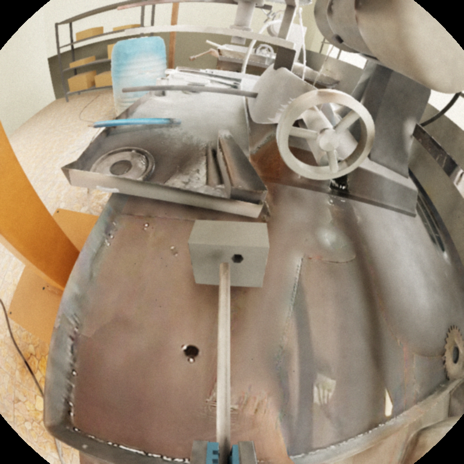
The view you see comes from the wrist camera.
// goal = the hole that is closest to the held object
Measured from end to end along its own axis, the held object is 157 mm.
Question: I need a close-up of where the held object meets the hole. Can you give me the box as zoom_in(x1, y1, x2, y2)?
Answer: zoom_in(170, 220, 270, 320)
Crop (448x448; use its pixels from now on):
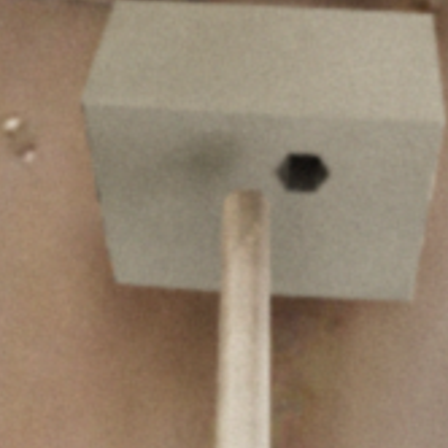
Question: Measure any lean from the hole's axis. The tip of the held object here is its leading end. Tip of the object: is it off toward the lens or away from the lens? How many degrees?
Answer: Toward the lens, 11°
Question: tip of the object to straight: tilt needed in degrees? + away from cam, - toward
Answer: +11°
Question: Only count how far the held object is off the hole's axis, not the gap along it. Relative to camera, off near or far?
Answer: Near
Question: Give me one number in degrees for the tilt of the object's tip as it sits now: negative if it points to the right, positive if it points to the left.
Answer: +5°
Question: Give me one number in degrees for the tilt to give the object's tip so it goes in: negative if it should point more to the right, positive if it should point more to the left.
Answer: -5°
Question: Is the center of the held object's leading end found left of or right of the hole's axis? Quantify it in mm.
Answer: left, 6.5 mm
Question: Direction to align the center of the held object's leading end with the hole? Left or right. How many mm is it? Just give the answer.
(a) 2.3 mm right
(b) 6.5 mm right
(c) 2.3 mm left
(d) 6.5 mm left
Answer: b
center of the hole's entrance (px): (302, 173)
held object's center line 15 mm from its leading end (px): (244, 314)
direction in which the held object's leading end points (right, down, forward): [0.00, -0.75, 0.66]
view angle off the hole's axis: 46 degrees
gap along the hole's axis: 8.6 mm
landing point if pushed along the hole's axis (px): (253, 151)
